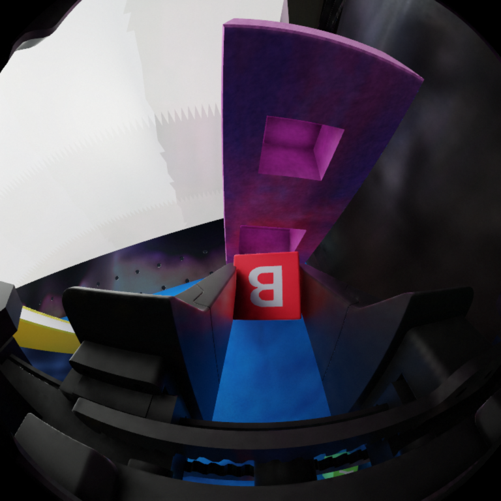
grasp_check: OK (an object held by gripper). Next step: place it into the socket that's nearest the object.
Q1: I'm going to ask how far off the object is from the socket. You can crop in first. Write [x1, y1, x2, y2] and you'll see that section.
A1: [210, 210, 370, 370]
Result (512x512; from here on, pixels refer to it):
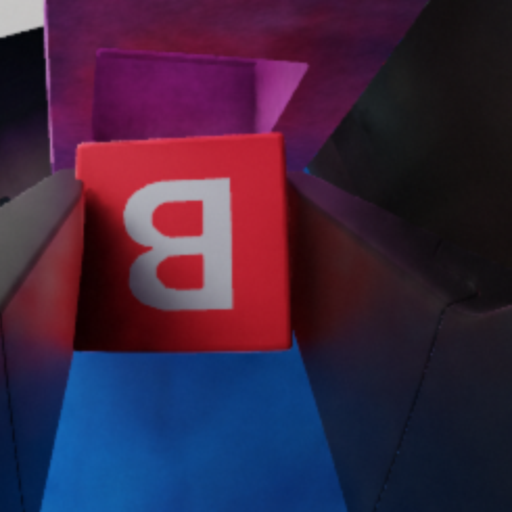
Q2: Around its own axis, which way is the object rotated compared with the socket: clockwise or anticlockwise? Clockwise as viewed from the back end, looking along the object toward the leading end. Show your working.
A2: Across its leading end, its midline runs from (100, 168) to (284, 159)
Matched to the socket, that would run from (97, 161) to (280, 166)
So it's rolled about 16° anticlockwise
Answer: Anticlockwise
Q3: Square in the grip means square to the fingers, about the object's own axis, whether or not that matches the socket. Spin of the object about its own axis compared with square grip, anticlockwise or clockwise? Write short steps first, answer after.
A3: Across its leading end, its midline runs from (100, 168) to (284, 159)
Square in the fingers, that would run from (97, 163) to (281, 165)
So it's rolled about 13° anticlockwise
Answer: Anticlockwise
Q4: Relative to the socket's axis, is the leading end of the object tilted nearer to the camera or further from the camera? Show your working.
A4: Leading end at (190, 164)
20 mm back along its center line: (192, 289)
If it were straight, that would be at (191, 286)
The difference has a component of 3.8 px further from the camera
At about 1.47 px/mm, that's 3.8 / 1.47 = 2.6 mm
Its back end leans asin(2.6 / 20) = 7° that way, so its leading end points nearer to the camera
Answer: Nearer
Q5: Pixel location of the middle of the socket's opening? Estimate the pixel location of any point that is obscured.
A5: (189, 105)
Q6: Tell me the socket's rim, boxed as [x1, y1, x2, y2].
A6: [90, 47, 310, 150]
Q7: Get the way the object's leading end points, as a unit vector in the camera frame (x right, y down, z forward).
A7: [0.01, -0.95, 0.32]
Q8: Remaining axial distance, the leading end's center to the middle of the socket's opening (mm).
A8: 9.4 mm
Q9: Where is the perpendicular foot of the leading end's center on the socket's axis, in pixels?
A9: (189, 158)
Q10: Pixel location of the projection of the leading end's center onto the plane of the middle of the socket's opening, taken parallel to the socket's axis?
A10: (190, 112)
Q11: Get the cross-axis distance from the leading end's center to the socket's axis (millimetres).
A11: 2.4
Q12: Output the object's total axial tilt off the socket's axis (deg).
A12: 7
